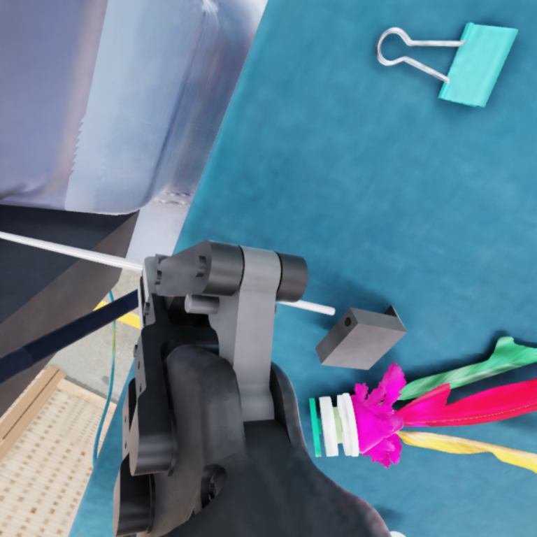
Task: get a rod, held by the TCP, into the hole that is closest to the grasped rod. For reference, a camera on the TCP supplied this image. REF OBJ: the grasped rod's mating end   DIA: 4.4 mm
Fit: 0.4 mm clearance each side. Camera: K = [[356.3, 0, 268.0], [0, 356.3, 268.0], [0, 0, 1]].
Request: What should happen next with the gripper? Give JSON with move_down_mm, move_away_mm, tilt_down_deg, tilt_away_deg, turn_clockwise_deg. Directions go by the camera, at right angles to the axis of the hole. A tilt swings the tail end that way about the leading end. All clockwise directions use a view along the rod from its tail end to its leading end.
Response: {"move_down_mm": 4.1, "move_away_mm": -6.5, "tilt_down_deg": 2, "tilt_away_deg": -11, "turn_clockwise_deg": 0}
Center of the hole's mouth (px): (347, 321)
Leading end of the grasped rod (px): (333, 311)
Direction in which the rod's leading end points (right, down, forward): [0.93, 0.24, 0.28]
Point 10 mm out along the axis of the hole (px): (334, 319)
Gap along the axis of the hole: 5.9 mm
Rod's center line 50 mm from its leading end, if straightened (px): (257, 296)
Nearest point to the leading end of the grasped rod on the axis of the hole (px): (339, 320)
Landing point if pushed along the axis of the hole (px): (341, 313)
